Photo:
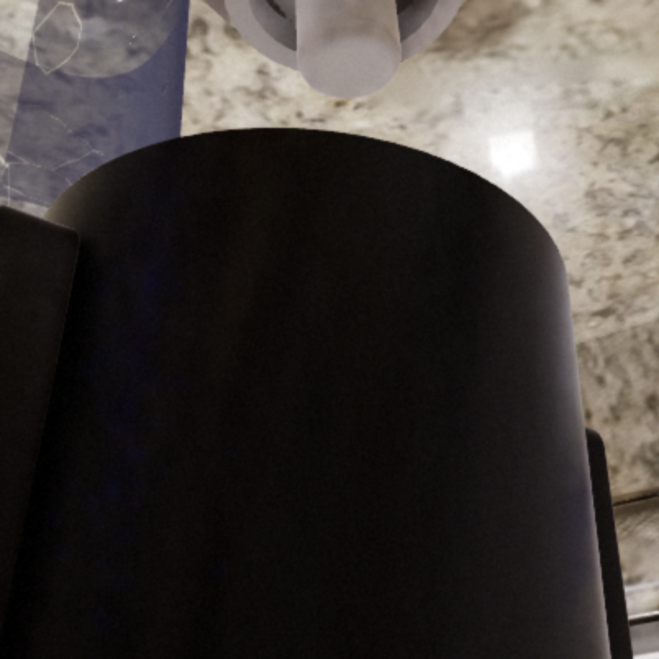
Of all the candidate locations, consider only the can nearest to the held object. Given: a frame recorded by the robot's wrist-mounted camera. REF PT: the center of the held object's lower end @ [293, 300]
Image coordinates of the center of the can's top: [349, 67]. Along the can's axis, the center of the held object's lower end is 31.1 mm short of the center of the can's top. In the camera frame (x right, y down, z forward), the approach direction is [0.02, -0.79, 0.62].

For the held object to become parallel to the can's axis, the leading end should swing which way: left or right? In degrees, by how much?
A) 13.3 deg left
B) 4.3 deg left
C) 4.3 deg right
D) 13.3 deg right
B
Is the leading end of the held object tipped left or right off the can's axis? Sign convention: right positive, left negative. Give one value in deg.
+4.3
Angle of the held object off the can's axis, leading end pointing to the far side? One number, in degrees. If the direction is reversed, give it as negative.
-1.1
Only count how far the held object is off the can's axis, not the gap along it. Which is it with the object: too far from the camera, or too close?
Too far from the camera, 1.0 mm.
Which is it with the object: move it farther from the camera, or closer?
Move it closer to the camera, 1.0 mm.
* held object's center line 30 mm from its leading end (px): [272, 615]
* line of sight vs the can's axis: 43.9 deg
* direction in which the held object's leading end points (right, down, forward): [0.09, -0.80, 0.59]
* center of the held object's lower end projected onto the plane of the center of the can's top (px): [288, 77]
